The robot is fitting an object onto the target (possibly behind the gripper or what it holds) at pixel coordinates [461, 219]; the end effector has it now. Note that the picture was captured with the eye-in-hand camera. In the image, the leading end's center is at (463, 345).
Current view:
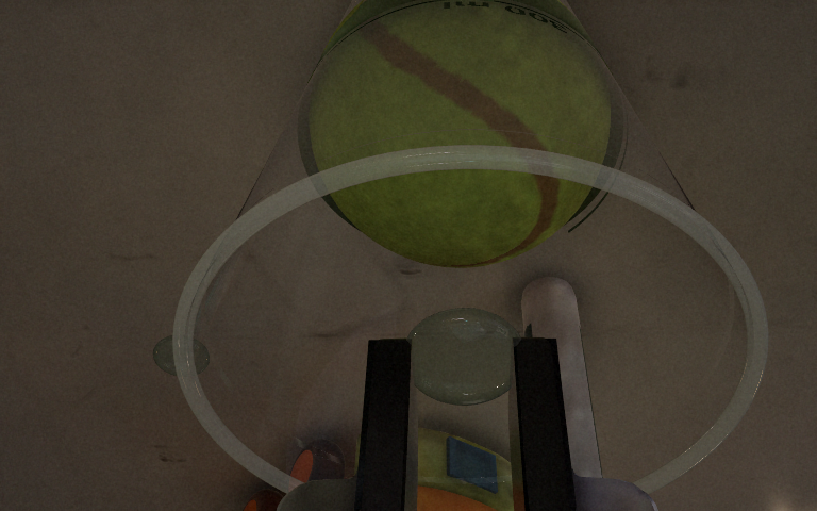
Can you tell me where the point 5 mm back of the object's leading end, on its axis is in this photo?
(464, 366)
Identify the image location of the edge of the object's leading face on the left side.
(405, 346)
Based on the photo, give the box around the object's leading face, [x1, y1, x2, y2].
[405, 301, 522, 385]
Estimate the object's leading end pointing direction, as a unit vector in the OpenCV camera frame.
[0.03, -0.63, 0.78]
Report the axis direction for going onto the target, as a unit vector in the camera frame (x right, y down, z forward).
[0.02, -0.70, 0.71]
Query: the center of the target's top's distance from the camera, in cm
18.3 cm
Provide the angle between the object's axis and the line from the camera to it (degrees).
44 deg
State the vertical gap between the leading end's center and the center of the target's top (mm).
30 mm
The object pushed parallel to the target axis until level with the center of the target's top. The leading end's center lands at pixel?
(460, 225)
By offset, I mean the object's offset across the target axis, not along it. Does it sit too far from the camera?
Yes.
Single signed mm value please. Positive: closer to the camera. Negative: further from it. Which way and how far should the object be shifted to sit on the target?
2
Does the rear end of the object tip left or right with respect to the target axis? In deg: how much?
0 deg
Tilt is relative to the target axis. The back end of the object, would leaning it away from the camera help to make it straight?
Yes
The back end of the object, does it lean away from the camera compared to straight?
No
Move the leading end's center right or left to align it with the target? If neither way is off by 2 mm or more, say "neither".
neither
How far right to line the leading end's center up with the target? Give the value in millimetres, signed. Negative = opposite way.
0
